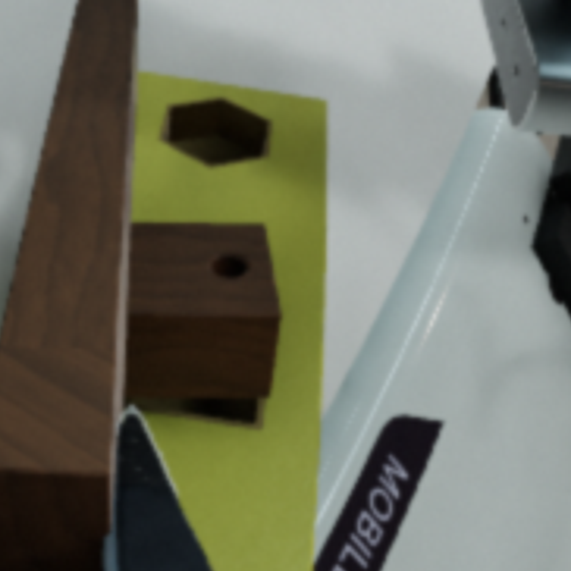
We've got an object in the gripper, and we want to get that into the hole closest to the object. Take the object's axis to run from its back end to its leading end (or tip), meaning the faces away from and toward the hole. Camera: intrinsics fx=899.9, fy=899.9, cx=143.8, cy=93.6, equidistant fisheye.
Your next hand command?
Tilt the object's back end 4° right and 8° toward the camera, pivoting on its leading end. Roll it 9° clockwise, as seen from its back end. Move the object 4.6 mm away from the camera. Then push it straight in.
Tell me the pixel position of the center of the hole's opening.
(175, 348)
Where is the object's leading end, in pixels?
(180, 348)
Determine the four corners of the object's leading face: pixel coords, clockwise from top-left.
(100, 301), (256, 303), (270, 398), (92, 397)
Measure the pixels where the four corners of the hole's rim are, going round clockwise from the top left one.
(104, 280), (267, 307), (255, 424), (72, 392)
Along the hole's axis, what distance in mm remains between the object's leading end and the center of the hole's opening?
5.8 mm
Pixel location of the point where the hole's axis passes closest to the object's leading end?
(178, 329)
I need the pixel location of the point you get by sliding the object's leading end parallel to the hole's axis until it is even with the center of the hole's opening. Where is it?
(177, 367)
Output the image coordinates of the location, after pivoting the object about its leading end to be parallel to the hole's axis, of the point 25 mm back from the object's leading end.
(194, 254)
